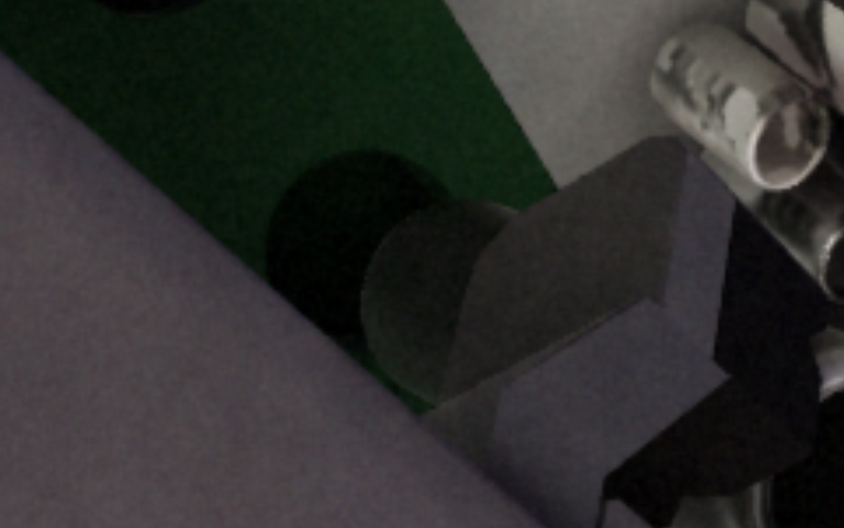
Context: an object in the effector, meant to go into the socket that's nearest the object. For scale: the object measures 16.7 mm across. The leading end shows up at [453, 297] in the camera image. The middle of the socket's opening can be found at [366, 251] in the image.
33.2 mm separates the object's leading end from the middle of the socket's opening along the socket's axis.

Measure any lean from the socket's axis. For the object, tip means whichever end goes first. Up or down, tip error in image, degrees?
Up 5°
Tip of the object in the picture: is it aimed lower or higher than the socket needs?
higher
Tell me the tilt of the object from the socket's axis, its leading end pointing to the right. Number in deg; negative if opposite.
-9
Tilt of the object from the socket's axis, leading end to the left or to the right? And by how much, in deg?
9° left
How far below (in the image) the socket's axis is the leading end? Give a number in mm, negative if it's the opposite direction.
1
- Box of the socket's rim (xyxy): [264, 148, 466, 353]
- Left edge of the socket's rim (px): [264, 255]
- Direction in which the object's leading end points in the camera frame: [-0.49, -0.20, 0.85]
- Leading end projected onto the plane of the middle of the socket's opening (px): [363, 256]
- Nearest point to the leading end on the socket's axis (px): [457, 291]
